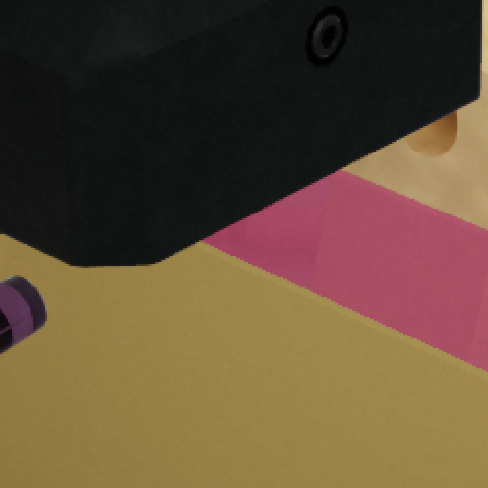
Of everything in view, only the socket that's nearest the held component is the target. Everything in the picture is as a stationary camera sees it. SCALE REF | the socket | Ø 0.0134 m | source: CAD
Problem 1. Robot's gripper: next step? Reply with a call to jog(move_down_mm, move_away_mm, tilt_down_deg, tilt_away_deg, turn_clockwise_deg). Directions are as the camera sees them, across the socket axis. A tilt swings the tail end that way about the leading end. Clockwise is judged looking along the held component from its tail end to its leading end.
jog(-3.7, -2.1, -9, -3, 0)
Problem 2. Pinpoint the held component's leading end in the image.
(28, 300)
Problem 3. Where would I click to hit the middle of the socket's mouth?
(423, 113)
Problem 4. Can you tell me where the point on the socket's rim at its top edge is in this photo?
(407, 71)
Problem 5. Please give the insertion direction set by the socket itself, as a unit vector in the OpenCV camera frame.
[0.66, -0.27, 0.70]
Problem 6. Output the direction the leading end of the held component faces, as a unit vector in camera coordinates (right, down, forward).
[0.63, -0.42, 0.65]
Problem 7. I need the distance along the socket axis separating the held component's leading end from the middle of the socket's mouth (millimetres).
77.9 mm
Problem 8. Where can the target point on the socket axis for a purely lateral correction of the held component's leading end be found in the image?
(26, 271)
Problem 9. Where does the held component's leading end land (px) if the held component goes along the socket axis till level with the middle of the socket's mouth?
(424, 140)
